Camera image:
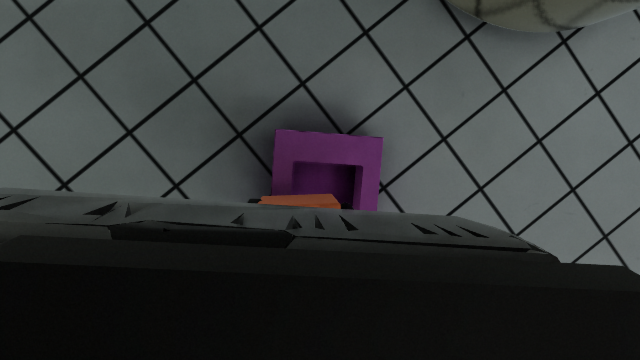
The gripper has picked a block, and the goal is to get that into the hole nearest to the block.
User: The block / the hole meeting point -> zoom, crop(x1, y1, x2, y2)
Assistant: crop(170, 100, 400, 330)
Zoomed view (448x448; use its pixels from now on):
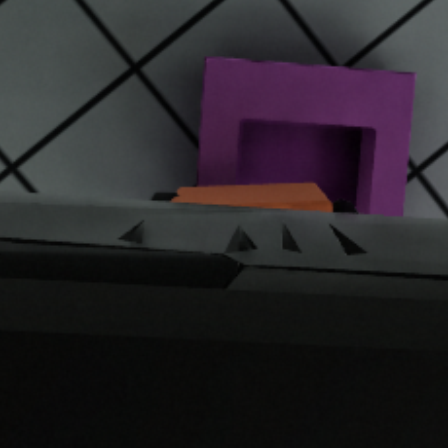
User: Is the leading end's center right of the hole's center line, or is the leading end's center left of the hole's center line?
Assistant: Left
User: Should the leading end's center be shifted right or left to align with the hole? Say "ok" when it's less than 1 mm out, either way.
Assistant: Right
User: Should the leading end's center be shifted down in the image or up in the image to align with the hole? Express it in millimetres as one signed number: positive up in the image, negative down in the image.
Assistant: 14
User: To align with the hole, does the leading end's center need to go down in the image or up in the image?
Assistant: Up
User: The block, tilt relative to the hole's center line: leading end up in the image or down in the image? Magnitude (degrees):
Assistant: Down, 1°
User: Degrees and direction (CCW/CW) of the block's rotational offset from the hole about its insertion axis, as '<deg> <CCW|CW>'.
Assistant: 6 CCW
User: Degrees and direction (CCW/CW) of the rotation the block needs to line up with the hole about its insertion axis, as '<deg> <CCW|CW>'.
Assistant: 6 CW
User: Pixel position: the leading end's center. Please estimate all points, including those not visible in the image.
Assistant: x=249, y=251
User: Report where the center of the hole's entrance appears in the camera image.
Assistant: x=303, y=189
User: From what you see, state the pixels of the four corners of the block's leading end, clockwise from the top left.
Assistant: x=177, y=186, x=316, y=181, x=320, y=313, x=182, y=320
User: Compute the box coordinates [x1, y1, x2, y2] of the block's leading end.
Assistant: [177, 181, 320, 320]
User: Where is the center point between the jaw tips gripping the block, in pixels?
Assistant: x=253, y=229
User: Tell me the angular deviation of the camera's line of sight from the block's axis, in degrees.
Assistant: 12°
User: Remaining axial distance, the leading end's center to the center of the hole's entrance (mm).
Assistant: Hard to tell from nearly end-on: roughly 7 to 28 mm. A look from the side would help.
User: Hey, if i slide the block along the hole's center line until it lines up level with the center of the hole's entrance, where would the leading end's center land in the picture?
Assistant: x=248, y=241
